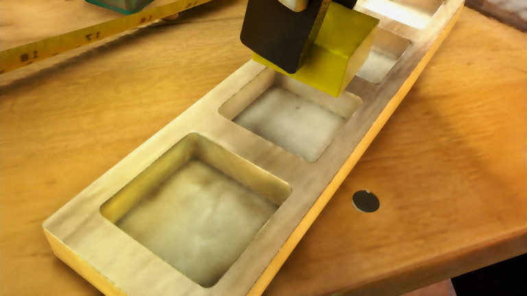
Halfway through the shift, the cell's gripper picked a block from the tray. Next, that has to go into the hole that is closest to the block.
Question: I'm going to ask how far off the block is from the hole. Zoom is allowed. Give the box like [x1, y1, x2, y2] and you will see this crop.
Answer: [160, 0, 420, 260]
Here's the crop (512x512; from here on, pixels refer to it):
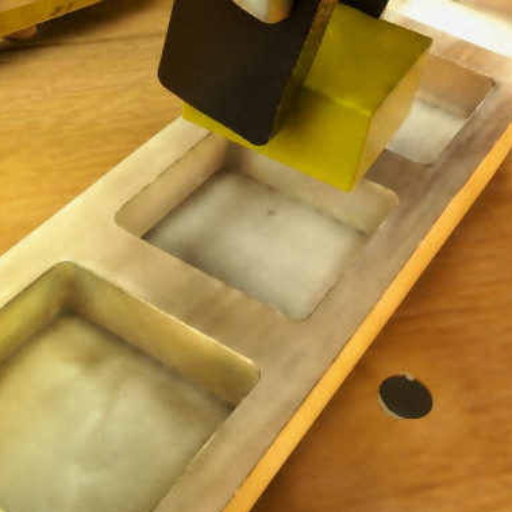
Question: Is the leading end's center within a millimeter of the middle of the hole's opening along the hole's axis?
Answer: No
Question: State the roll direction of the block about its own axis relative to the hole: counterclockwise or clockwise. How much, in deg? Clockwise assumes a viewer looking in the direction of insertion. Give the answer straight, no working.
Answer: 3 degrees counterclockwise
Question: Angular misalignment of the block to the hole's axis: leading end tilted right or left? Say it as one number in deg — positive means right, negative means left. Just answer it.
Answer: -2
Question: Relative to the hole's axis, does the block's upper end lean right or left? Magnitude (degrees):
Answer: 2 degrees right
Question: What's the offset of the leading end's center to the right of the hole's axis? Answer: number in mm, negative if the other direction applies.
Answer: 3.3
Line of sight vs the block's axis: 56 degrees
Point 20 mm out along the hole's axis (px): (279, 113)
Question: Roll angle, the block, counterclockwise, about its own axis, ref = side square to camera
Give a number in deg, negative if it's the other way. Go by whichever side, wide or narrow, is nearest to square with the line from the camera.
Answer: -18
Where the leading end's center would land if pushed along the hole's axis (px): (288, 165)
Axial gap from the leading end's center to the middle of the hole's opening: 10.8 mm
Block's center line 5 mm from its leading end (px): (304, 93)
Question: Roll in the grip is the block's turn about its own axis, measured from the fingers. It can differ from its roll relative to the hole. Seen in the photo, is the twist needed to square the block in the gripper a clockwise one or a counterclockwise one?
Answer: It's a clockwise twist.
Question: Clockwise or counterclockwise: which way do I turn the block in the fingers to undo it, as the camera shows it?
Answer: clockwise
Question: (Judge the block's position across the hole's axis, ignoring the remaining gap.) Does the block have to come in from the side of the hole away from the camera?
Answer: Yes
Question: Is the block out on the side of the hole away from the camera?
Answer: Yes
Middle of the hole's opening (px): (261, 208)
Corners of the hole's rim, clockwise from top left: (105, 220), (228, 116), (404, 197), (302, 325)
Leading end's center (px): (298, 117)
